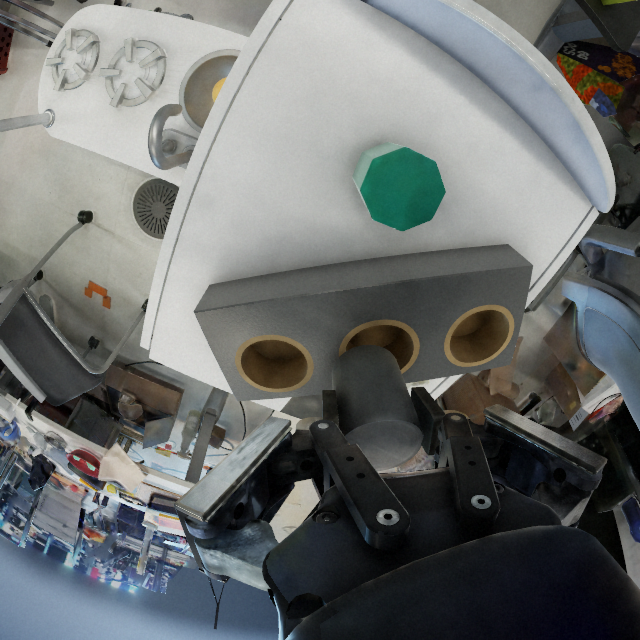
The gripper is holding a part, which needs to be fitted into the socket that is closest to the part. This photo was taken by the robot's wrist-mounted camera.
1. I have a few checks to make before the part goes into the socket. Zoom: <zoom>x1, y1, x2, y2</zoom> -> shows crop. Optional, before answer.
<zoom>270, 280, 480, 490</zoom>
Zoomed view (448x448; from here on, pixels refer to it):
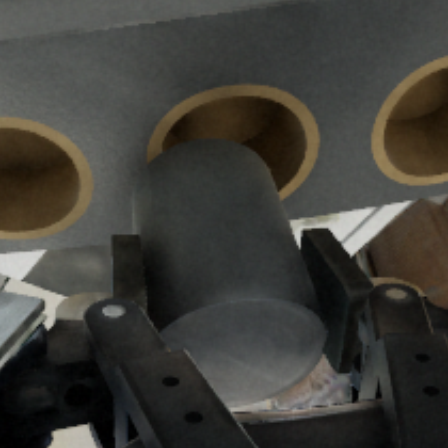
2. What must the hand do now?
Tilt the part's tail end 3° left and 6° away from the camera, pivoting on its leading end. Move the part 11.2 mm right and 9.4 mm toward the camera. Then guide it straight in.
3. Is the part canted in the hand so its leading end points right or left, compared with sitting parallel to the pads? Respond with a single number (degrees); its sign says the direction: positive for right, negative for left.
-1
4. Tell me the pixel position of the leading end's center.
(202, 196)
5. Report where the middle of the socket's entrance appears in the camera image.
(234, 156)
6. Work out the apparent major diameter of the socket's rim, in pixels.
149 px
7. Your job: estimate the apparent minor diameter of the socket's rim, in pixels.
109 px
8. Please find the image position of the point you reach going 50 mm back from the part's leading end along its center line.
(228, 322)
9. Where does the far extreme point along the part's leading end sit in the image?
(212, 246)
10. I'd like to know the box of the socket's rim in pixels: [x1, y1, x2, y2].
[159, 96, 306, 207]
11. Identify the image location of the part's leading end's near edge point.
(191, 138)
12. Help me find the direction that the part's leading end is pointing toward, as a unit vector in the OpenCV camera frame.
[-0.01, -0.48, 0.88]
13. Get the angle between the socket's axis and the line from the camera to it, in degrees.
42°
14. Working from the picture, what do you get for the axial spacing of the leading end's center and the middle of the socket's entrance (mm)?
4.6 mm
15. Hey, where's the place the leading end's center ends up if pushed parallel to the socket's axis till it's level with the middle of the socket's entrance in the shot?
(201, 185)
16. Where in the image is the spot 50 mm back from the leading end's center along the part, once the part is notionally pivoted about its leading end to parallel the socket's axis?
(221, 335)
